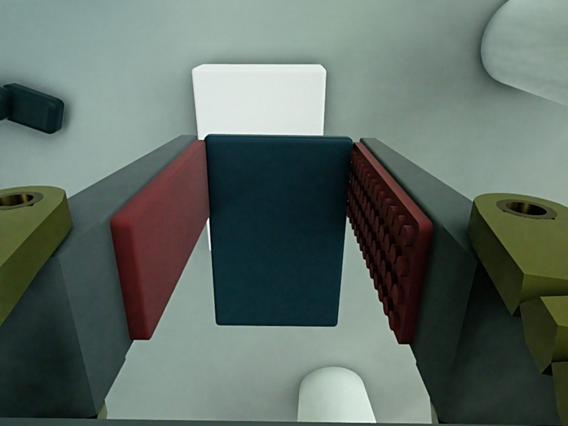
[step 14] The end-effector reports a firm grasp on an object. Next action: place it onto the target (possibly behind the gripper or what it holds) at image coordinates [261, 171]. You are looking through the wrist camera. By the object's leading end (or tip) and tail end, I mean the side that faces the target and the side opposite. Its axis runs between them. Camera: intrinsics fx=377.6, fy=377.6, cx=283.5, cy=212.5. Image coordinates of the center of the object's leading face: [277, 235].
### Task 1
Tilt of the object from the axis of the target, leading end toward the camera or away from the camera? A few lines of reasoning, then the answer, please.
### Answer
If it were straight, the object would be seen about 29° from end-on
It's seen about 26° from end-on
Its tail end leans 29 - 26 = 3° toward the camera, so its leading end points away from the camera
=> away

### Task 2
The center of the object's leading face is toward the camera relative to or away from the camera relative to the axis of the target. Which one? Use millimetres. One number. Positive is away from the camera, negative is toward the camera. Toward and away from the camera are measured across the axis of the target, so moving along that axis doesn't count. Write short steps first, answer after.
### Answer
Leading end at [277, 235], target at [261, 171]
Gap along the axis ≈ 94.6 mm
Pushed straight on, it lands at [281, 147]
Its miss has a component of 25.3 px toward the camera
Scale that way ≈ 1.77 px/mm
Offset = 25.3 / 1.77 = 14.3 mm
=> -14.3

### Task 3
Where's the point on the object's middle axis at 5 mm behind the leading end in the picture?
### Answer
[277, 242]

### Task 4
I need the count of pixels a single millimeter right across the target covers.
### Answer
1.8

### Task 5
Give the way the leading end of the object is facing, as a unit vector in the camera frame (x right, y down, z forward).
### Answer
[0.00, -0.38, 0.93]

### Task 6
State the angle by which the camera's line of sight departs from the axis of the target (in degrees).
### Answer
20

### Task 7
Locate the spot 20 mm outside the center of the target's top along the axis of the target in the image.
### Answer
[258, 184]
